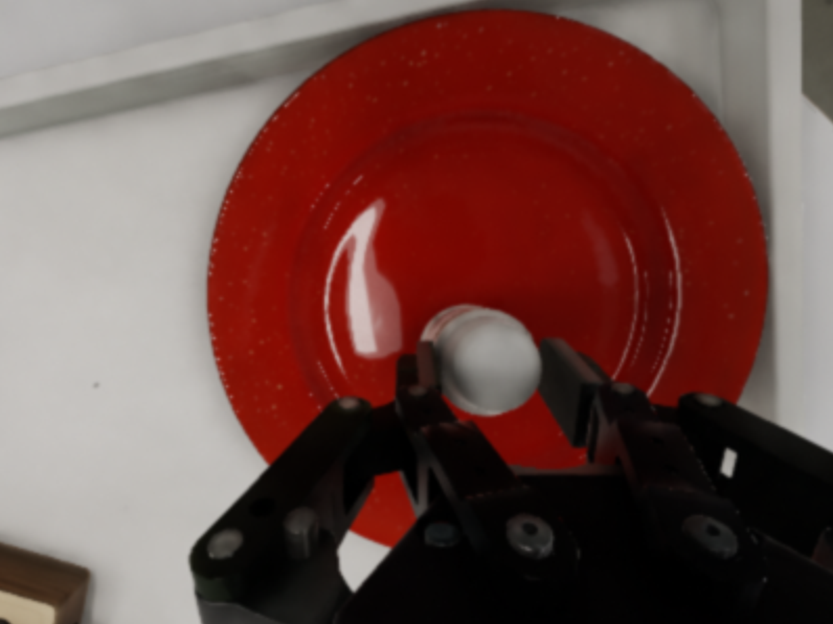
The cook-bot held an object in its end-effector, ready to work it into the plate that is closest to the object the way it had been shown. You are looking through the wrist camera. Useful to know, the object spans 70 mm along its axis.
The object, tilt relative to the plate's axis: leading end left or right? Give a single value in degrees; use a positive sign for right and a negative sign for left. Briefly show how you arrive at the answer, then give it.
Leading end at (466, 352)
50 mm back along its center line: (486, 362)
If it were straight, that would be at (485, 387)
The difference has a component of 0.5 px right
At about 2.78 px/mm, that's 0.5 / 2.78 = 0.2 mm
Its tail end leans asin(0.2 / 50) = 0° that way
So: 0

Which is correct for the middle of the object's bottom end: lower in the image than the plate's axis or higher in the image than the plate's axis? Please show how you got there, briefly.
Leading end at (466, 352), plate at (474, 305)
Gap along the axis ≈ 7.7 mm
Pushed straight in, it lands at (463, 348)
Its miss has a component of 44.0 px down in the image
Scale that way ≈ 2.03 px/mm
Offset = 44.0 / 2.03 = 21.7 mm
So: lower

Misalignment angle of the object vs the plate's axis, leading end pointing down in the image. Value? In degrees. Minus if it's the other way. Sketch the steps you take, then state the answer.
Leading end at (466, 352)
50 mm back along its center line: (486, 362)
If it were straight, that would be at (485, 387)
The difference has a component of 24.2 px up in the image
At about 2.65 px/mm, that's 24.2 / 2.65 = 9.1 mm
Its tail end leans asin(9.1 / 50) = 10° that way, so its leading end points down in the image
So: 10

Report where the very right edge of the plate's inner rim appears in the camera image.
(692, 306)

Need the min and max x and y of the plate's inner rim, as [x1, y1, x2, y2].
[263, 78, 694, 496]

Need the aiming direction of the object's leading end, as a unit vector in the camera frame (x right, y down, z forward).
[0.04, -0.01, 1.00]

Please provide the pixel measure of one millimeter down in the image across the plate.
2.1
